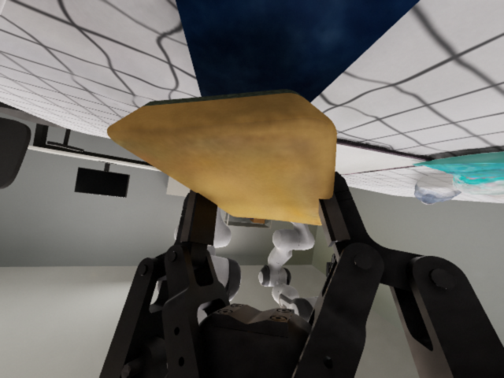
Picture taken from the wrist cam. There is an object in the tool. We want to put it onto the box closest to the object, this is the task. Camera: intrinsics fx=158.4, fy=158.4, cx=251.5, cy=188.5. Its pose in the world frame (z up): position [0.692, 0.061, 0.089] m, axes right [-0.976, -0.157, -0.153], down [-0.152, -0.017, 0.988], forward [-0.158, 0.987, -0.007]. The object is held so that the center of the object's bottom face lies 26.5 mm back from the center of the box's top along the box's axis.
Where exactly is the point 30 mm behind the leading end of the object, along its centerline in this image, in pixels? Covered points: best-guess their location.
[244, 203]
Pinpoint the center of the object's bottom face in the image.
[252, 160]
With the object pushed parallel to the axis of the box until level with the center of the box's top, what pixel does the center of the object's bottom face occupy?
[258, 120]
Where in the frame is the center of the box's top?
[249, 108]
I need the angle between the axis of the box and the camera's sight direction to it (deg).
63°
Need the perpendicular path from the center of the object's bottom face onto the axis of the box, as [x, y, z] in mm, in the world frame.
[8.4, -13.2, 0.0]
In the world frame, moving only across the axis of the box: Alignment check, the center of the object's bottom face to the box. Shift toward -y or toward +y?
-y
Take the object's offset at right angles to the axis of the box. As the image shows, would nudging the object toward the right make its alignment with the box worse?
Yes
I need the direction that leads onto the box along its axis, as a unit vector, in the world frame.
[0.00, 0.00, -1.00]
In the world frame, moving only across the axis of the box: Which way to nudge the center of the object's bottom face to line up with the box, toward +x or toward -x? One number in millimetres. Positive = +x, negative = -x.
+8.4
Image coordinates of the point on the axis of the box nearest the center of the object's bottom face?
[242, 154]
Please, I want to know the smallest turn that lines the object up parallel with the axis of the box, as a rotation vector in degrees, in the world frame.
[-21, -5, 0]
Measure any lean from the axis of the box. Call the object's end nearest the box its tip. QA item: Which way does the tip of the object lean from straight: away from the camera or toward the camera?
The tip leans 22° away from the camera.
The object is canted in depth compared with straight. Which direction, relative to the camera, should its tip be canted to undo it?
Toward the camera
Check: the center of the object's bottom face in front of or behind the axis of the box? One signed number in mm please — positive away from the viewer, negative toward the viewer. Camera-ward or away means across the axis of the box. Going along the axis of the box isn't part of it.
+14.0
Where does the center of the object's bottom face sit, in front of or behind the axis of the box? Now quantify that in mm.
Behind, 14.0 mm
